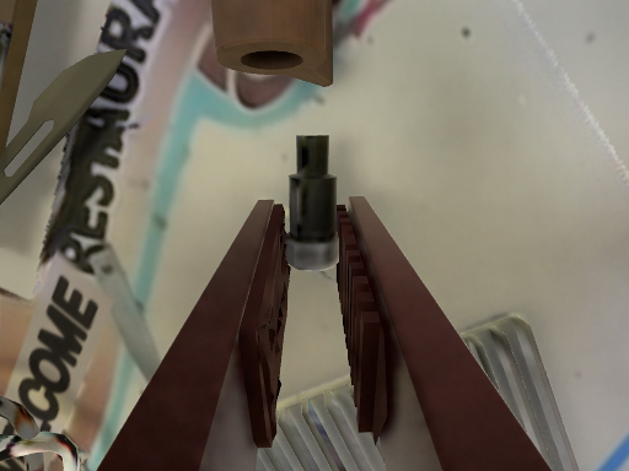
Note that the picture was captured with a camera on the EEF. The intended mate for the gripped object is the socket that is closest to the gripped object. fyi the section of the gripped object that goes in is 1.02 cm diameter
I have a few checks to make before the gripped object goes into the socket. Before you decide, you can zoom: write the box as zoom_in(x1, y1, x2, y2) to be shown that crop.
zoom_in(170, 0, 490, 320)
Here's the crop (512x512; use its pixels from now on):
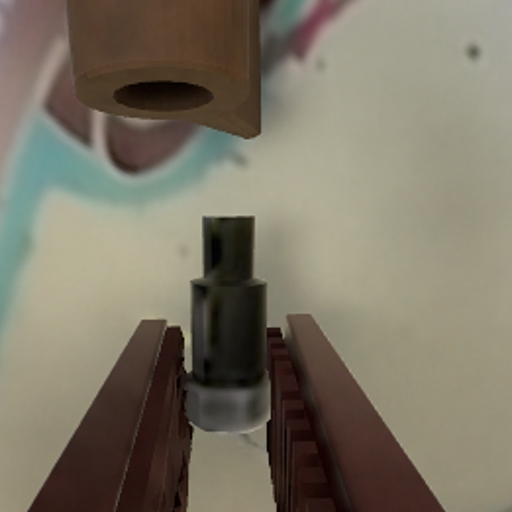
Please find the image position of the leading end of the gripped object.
[228, 216]
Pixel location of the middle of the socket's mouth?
[163, 97]
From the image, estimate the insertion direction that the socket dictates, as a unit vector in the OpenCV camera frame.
[-0.03, -0.97, -0.22]
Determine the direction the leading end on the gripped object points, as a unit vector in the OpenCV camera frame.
[0.00, -0.95, -0.32]
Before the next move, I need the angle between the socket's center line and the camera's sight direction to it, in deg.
74.6 deg
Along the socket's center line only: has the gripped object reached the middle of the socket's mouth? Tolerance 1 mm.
no
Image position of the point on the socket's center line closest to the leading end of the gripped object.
[170, 219]
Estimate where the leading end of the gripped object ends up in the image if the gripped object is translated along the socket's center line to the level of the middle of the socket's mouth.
[224, 91]
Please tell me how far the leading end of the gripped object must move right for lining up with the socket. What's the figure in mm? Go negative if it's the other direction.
-7.5
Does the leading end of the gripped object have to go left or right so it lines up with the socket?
left
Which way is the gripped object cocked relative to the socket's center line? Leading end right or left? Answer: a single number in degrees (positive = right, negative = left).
1.2
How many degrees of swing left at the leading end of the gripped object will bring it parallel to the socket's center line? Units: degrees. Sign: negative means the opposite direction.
1.2
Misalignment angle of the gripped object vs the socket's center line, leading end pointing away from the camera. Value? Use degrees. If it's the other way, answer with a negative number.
-5.7
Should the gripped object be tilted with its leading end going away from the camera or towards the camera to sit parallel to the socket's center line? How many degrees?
away, 5.7 deg
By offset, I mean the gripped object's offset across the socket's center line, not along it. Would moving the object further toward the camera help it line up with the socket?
No
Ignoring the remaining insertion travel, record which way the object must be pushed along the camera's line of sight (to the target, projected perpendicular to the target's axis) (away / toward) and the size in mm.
Away, 2.2 mm
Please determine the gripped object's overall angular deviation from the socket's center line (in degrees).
5.8 deg
